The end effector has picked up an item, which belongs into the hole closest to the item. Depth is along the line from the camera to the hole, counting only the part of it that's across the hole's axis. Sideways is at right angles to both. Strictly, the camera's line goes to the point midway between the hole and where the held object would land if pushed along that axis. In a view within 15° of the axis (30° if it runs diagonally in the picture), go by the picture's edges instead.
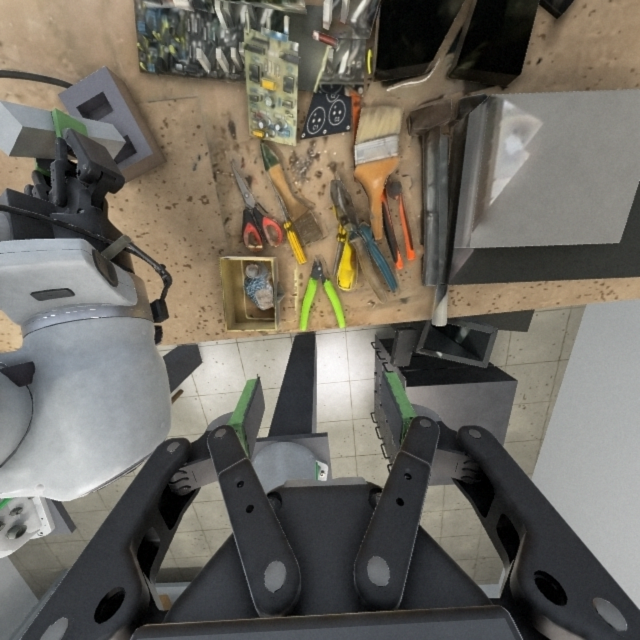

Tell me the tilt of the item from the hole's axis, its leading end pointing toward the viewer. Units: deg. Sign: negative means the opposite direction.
0.8
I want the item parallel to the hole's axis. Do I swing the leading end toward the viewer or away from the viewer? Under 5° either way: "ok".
ok
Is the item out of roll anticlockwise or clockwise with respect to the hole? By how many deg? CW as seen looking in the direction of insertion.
anticlockwise, 7.6°
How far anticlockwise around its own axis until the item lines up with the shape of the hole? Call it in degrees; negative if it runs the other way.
-7.6
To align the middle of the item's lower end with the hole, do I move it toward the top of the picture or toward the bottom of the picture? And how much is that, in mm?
down, 3.1 mm
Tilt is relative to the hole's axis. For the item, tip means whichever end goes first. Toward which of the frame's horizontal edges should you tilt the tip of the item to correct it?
Toward the bottom edge
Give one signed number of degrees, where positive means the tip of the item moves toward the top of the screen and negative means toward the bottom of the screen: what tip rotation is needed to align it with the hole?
-16.6
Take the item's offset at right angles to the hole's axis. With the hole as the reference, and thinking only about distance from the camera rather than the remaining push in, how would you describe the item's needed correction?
Closer to the camera
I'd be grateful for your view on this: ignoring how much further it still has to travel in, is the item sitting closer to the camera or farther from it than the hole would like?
farther
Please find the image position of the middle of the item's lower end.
[111, 144]
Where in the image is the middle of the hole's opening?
[119, 151]
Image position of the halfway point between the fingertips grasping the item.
[56, 131]
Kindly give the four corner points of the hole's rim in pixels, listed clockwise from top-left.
[101, 149], [127, 134], [138, 153], [112, 167]
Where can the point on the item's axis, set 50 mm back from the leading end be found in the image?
[71, 139]
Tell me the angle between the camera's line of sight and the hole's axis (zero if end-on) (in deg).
39.1°
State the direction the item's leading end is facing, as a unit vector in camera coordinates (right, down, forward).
[0.13, -0.53, 0.84]
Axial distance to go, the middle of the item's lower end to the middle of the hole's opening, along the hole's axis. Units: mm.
11.1 mm
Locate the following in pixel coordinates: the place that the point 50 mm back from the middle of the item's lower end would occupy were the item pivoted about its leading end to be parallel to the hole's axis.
[72, 124]
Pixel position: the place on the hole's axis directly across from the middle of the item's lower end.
[112, 147]
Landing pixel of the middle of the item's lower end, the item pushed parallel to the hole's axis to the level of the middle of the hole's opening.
[118, 148]
